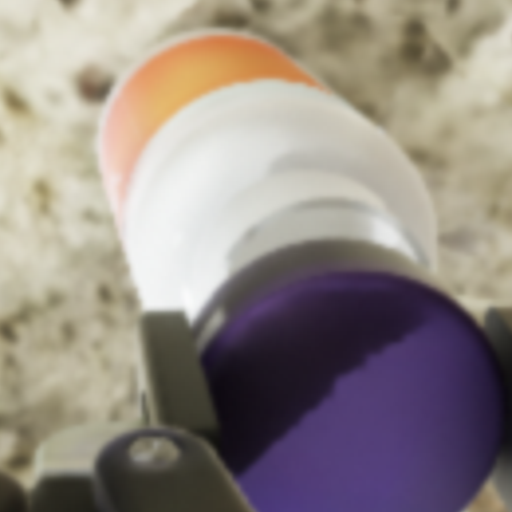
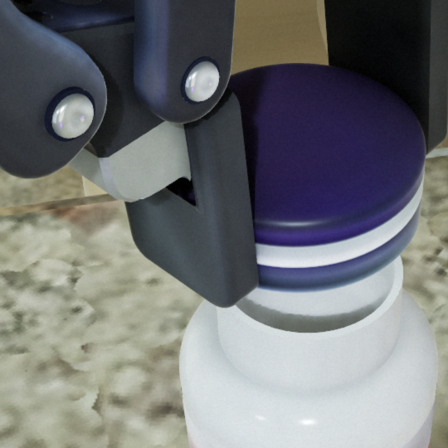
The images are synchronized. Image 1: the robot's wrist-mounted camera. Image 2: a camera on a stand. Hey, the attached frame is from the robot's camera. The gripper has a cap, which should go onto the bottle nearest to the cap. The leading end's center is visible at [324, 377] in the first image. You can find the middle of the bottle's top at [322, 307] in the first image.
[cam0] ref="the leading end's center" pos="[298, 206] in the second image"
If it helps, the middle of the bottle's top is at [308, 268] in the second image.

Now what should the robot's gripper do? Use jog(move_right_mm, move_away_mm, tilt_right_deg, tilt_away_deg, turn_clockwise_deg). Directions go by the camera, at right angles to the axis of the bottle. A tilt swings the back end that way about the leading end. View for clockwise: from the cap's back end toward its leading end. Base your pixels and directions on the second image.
jog(1.6, 4.7, 0, 1, 0)
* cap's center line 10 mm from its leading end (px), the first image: [342, 411]
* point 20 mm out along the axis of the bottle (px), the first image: [359, 363]
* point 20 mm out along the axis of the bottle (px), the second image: [307, 182]
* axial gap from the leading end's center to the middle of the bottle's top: 19.0 mm
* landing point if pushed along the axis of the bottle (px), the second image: [300, 287]
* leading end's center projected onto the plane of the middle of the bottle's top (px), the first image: [292, 323]

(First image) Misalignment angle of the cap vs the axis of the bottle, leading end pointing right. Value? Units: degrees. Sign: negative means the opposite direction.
1
